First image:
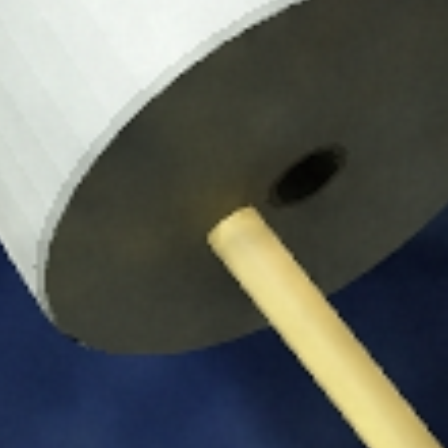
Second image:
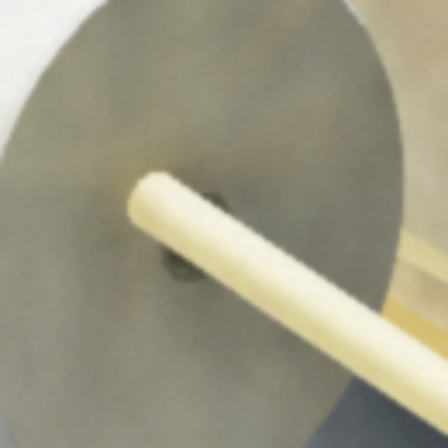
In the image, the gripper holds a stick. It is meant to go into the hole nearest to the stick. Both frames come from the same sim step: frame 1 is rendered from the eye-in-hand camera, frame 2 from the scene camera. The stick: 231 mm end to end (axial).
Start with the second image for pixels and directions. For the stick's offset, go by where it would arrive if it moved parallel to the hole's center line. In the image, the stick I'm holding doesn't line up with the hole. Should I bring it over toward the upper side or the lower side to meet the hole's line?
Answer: lower

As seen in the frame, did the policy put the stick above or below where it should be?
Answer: Above

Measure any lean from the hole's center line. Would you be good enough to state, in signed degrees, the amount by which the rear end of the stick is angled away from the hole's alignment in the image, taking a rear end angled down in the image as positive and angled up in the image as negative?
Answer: +14°

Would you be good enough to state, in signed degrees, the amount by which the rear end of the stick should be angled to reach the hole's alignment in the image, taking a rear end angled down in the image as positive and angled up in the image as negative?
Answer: -14°

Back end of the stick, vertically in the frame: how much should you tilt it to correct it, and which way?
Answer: 14°, up

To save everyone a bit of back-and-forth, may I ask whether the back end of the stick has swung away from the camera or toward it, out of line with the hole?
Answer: Away

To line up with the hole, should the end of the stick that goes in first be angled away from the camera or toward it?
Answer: away

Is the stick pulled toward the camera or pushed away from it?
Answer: pulled

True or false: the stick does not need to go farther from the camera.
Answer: False

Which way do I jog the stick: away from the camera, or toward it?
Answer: away
